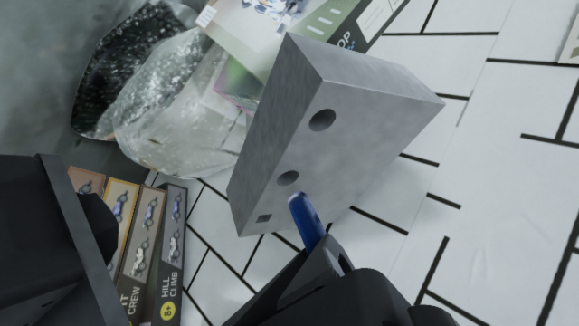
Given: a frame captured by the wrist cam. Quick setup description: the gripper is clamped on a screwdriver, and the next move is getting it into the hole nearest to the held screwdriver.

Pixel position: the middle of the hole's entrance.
(287, 178)
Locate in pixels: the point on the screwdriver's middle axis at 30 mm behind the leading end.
(314, 236)
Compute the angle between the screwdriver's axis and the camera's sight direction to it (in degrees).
61°
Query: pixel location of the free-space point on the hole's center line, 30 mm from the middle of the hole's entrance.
(305, 217)
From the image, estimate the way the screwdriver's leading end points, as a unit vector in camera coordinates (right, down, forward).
[-0.35, -0.73, 0.58]
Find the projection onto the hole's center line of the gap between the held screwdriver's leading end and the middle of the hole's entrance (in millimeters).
12 mm
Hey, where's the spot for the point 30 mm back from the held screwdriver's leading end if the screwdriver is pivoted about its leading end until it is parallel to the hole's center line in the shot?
(314, 236)
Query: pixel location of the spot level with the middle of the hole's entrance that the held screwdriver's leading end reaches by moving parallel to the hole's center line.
(288, 179)
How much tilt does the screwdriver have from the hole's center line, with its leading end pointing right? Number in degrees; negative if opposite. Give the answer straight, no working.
0
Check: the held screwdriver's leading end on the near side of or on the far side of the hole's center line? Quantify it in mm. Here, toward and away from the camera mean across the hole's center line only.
Far side, 2 mm
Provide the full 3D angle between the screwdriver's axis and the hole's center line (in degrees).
1°
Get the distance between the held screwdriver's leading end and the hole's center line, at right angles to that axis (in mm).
2 mm
